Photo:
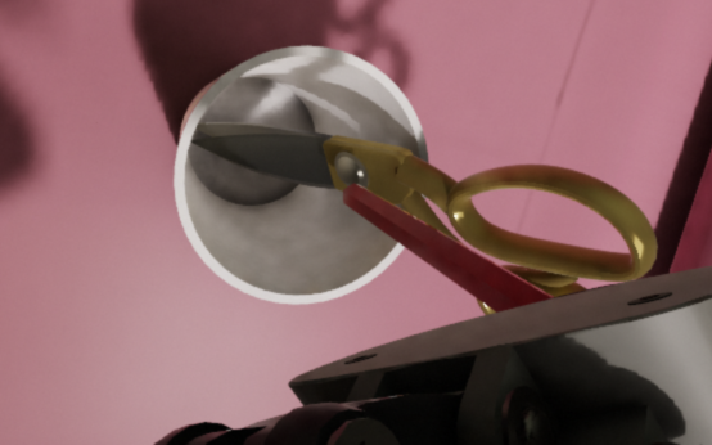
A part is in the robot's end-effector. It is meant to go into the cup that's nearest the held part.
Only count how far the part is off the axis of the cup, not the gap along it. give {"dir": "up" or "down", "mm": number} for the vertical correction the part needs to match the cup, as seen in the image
{"dir": "up", "mm": 6.6}
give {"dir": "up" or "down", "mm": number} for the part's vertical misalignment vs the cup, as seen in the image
{"dir": "down", "mm": 6.6}
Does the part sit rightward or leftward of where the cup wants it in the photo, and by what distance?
Rightward, 15.3 mm
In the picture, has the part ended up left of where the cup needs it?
No
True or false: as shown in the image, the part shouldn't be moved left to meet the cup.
False
